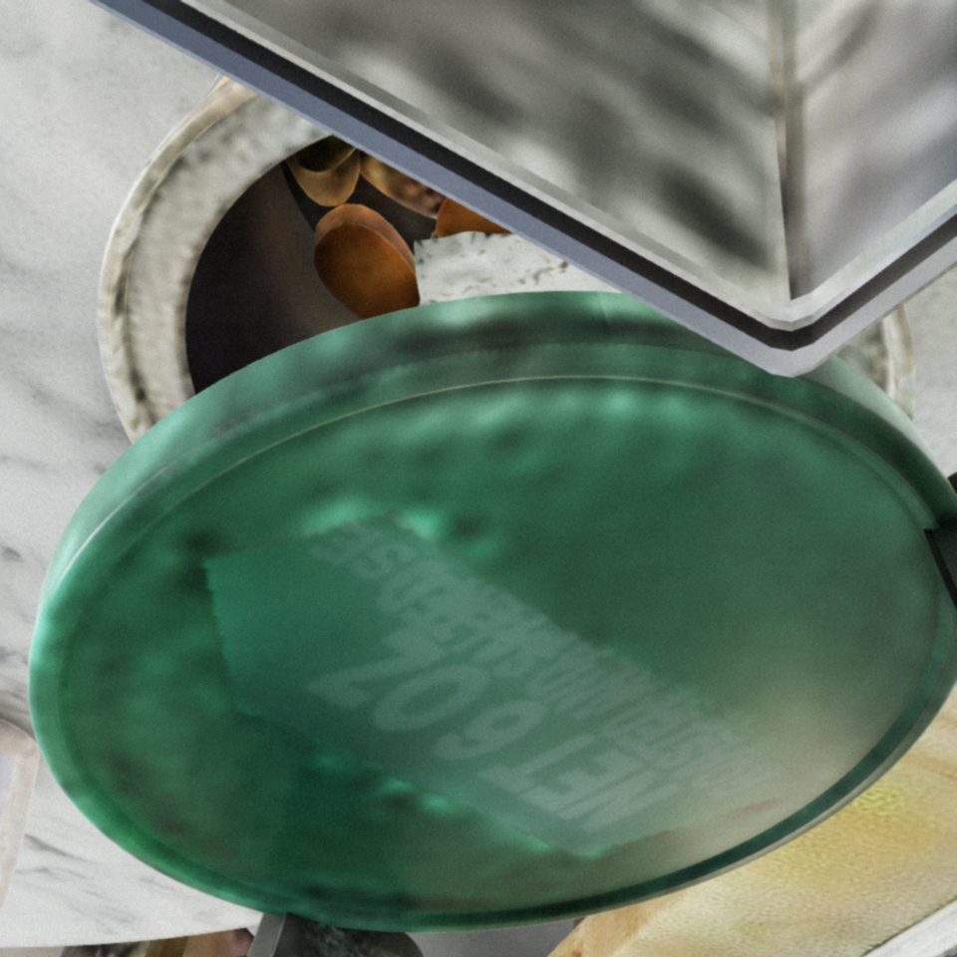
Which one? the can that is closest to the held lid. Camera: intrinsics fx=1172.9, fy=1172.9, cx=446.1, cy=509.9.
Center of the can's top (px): (483, 426)
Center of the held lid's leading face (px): (504, 663)
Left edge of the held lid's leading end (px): (39, 669)
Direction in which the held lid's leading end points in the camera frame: [-0.10, -0.71, 0.70]
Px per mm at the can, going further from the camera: 6.8
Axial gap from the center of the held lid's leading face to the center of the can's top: 23.1 mm
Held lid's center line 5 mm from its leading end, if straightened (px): (497, 705)
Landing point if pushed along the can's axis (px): (533, 496)
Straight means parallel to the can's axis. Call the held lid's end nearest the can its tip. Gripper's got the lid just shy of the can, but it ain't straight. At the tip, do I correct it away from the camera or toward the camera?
Toward
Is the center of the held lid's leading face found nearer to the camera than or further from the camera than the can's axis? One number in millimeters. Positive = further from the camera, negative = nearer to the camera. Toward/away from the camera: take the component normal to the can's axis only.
9.2
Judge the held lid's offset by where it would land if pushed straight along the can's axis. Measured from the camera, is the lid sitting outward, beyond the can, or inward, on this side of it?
Outward
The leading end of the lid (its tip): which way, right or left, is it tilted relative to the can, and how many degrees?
Left, 15°
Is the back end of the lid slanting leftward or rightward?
It slants rightward.
